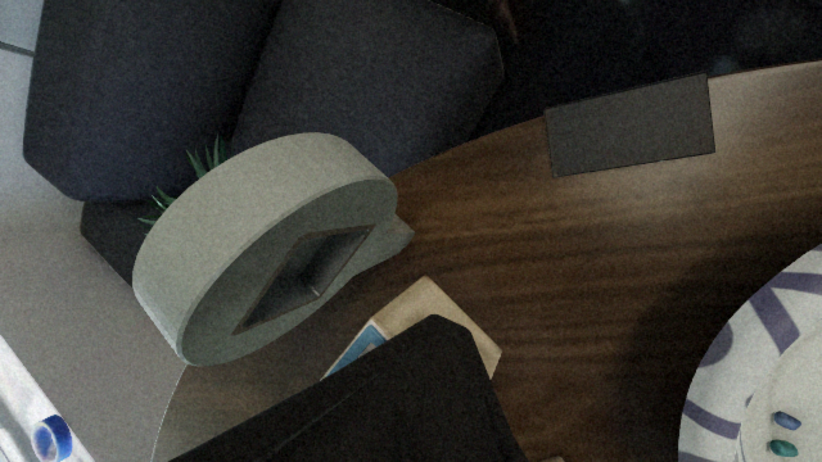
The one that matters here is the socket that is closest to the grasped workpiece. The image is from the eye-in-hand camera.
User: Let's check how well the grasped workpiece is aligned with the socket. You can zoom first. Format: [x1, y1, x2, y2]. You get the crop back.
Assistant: [150, 130, 480, 460]
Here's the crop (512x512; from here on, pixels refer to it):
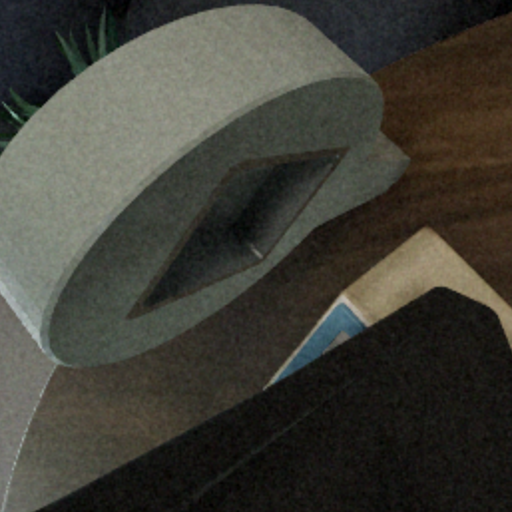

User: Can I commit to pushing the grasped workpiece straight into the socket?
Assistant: Not yet. Turn the grasped workpiece 10° clockwise, as seen from its back end. Shift the grasped workpiece 2.2 mm left and 2.0 mm closer to the camera. Then guide it straight in.
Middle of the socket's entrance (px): (251, 223)
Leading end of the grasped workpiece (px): (345, 305)
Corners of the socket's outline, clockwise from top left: (231, 171), (341, 154), (264, 257), (139, 311)
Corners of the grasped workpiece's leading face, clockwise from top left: (332, 298), (428, 222), (354, 310), (250, 402)
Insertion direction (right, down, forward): [-0.71, -0.66, 0.23]
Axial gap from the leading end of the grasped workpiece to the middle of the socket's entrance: 22.0 mm
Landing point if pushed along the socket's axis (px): (263, 218)
